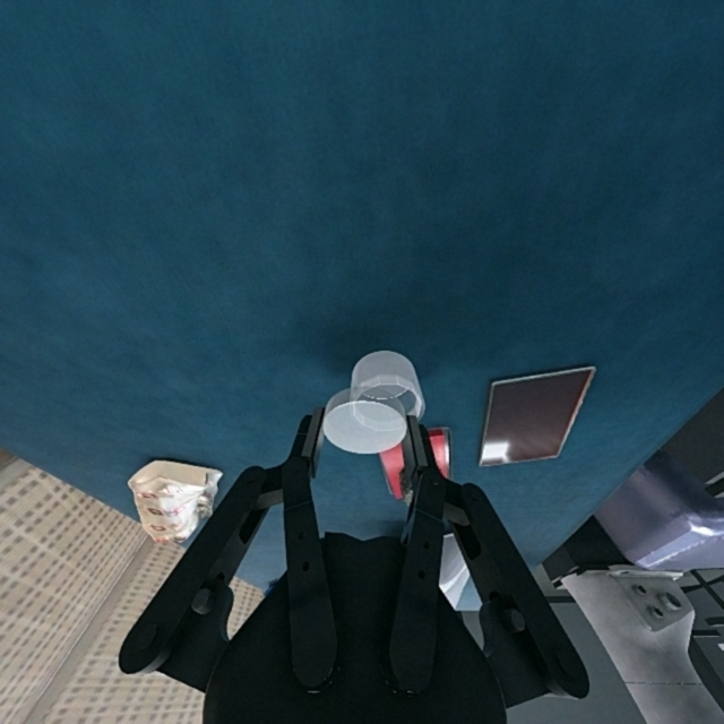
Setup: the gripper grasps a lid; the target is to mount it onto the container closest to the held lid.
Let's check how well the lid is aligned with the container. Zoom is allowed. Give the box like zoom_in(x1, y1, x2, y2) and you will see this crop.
zoom_in(260, 280, 470, 490)
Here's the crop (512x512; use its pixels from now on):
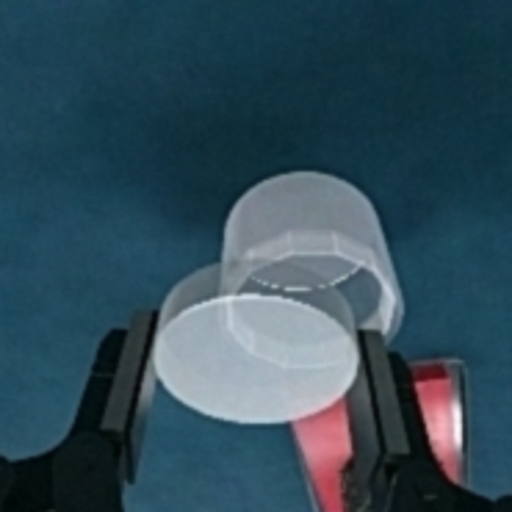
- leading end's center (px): [256, 330]
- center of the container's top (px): [309, 314]
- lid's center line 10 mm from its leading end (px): [255, 359]
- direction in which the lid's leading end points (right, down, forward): [0.04, -0.59, 0.81]
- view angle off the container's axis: 47°
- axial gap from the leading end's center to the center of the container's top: 3.1 mm
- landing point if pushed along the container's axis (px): [256, 321]
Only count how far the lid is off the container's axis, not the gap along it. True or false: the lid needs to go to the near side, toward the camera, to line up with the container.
True
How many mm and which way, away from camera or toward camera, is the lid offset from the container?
2.1 mm away from the camera.
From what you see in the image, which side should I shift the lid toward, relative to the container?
The right
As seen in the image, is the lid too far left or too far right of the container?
Too far left
